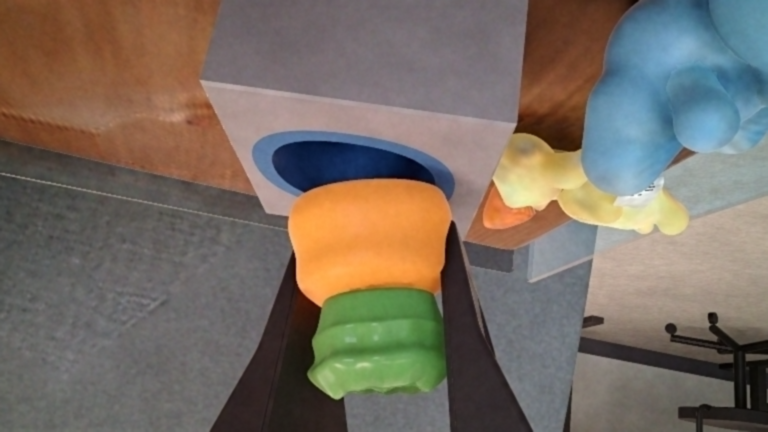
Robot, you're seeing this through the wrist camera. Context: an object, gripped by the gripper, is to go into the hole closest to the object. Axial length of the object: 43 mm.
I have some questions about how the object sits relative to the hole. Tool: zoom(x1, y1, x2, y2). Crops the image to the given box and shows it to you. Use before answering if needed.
zoom(140, 52, 520, 432)
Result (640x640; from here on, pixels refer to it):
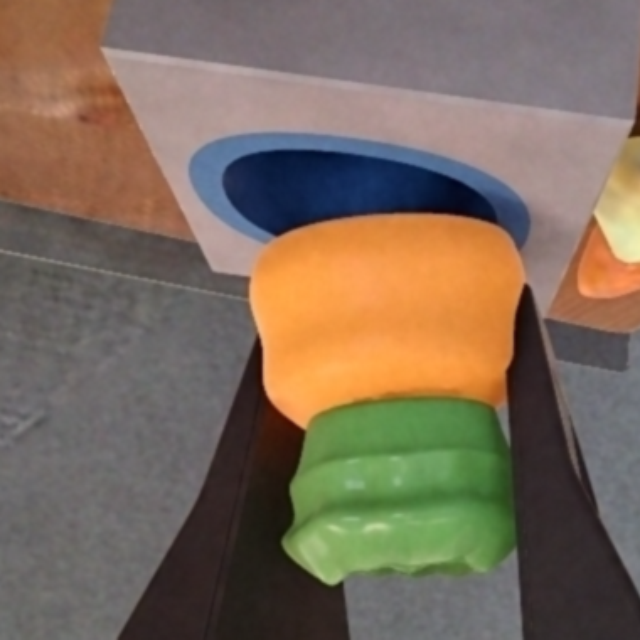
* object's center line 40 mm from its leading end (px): (405, 555)
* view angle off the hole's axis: 68.6°
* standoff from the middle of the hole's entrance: 0.006 m

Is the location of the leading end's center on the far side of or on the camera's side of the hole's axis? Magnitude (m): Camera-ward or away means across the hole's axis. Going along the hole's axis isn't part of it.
0.000 m
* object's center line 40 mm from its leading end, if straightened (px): (338, 552)

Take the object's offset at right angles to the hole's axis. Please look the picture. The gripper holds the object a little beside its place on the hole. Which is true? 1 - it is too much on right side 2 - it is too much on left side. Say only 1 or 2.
1

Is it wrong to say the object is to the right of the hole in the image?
No

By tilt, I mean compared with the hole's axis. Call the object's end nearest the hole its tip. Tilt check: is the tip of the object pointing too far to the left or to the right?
left

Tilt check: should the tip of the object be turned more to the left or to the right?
right
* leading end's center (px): (387, 258)
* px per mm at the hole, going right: 7.1
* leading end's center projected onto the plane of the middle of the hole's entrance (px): (393, 219)
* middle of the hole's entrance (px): (361, 213)
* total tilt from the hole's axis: 12.2°
